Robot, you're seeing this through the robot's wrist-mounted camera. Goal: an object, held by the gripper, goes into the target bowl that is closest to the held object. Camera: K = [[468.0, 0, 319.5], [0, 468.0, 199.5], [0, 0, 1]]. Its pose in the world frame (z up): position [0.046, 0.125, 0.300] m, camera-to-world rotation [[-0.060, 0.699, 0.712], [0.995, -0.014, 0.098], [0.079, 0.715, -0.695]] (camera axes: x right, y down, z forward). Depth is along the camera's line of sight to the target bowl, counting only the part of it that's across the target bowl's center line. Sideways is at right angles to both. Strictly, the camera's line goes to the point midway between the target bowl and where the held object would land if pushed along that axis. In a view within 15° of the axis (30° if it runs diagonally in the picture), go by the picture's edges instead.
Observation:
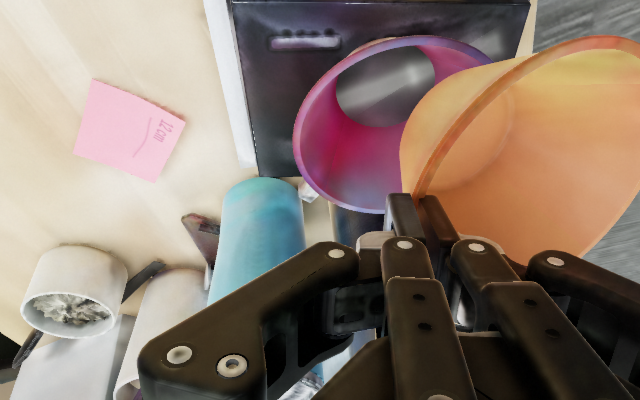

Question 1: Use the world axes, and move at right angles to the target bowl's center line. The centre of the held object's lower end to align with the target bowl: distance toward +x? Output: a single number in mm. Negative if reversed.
25

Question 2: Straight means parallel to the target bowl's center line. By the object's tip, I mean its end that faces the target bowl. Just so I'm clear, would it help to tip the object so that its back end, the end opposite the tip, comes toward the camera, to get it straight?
No

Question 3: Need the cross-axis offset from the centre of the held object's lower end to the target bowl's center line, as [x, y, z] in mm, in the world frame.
[25.0, -16.6, 0.0]

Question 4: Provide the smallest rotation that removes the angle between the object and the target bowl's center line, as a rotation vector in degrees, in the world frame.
[16, 11, 0]

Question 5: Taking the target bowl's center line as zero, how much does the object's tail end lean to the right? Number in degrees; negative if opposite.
20

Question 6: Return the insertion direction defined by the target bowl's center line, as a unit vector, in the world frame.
[0.00, 0.00, -1.00]

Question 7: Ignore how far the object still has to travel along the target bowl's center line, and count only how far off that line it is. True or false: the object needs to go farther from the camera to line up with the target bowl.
True
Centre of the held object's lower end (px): [456, 132]
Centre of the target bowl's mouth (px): [402, 140]
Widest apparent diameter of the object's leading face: 137 px
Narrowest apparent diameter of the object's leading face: 93 px
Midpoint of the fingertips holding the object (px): [409, 218]
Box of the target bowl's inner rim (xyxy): [301, 45, 504, 209]
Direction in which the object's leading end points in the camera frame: [-0.36, -0.53, 0.76]
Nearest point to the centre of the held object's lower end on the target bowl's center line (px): [412, 171]
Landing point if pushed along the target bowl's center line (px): [442, 101]
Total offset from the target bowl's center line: 30 mm
